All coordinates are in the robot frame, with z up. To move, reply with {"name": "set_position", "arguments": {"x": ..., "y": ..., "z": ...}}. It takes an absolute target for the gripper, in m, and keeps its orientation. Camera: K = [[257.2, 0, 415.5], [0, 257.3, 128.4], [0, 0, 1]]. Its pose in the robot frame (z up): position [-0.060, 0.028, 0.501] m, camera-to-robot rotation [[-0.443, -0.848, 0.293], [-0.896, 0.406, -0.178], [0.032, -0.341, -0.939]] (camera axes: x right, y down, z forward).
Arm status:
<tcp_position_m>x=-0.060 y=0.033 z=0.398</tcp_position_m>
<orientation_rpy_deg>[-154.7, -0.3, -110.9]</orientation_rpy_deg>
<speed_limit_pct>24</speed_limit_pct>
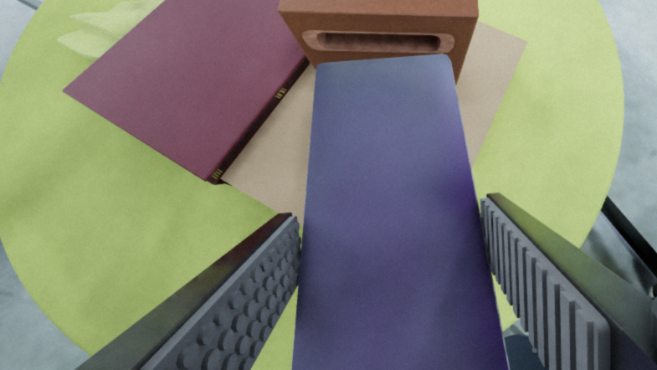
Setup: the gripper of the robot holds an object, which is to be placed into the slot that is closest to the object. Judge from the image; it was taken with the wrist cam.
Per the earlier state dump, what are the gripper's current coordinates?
x=-0.060 y=0.033 z=0.398
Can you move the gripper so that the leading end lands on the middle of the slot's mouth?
{"name": "set_position", "arguments": {"x": -0.043, "y": 0.029, "z": 0.392}}
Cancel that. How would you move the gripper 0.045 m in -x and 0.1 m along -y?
{"name": "set_position", "arguments": {"x": -0.105, "y": -0.067, "z": 0.398}}
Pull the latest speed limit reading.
24%
